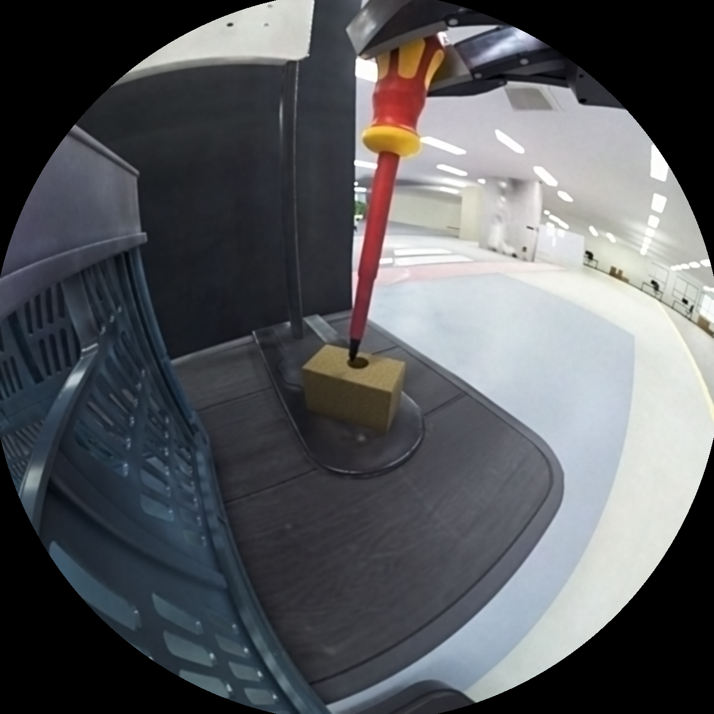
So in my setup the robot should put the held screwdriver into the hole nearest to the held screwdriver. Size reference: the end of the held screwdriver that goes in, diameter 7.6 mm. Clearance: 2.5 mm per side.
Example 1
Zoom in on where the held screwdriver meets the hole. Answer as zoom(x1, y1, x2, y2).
zoom(300, 310, 400, 410)
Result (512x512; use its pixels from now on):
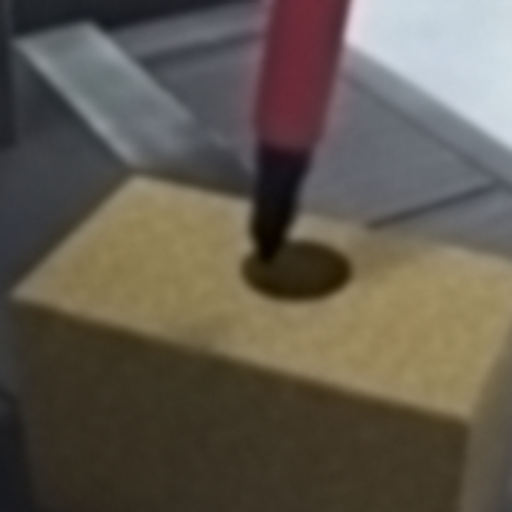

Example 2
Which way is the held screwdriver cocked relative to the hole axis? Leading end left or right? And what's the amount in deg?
Left, 9.1°

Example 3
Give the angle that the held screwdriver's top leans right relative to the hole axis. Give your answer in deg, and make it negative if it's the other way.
9.1

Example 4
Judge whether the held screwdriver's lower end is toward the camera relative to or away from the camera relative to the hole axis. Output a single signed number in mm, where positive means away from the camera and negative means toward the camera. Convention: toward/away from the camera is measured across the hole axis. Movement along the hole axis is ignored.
-8

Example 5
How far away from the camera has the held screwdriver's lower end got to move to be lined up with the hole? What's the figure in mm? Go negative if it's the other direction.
8

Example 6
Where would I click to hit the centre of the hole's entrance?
(296, 269)

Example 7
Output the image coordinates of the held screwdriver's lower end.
(265, 262)

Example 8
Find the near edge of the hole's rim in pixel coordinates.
(296, 302)

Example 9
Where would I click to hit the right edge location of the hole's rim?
(353, 269)

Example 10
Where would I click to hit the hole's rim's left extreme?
(239, 269)

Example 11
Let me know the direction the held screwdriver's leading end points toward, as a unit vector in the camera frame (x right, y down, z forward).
[-0.16, 0.85, 0.51]

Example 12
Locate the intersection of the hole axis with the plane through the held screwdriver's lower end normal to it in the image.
(296, 221)

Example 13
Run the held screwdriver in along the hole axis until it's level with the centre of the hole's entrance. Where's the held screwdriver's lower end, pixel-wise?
(266, 312)

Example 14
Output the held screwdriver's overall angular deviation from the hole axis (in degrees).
9.3°

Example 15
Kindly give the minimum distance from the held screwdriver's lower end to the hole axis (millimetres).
9 mm
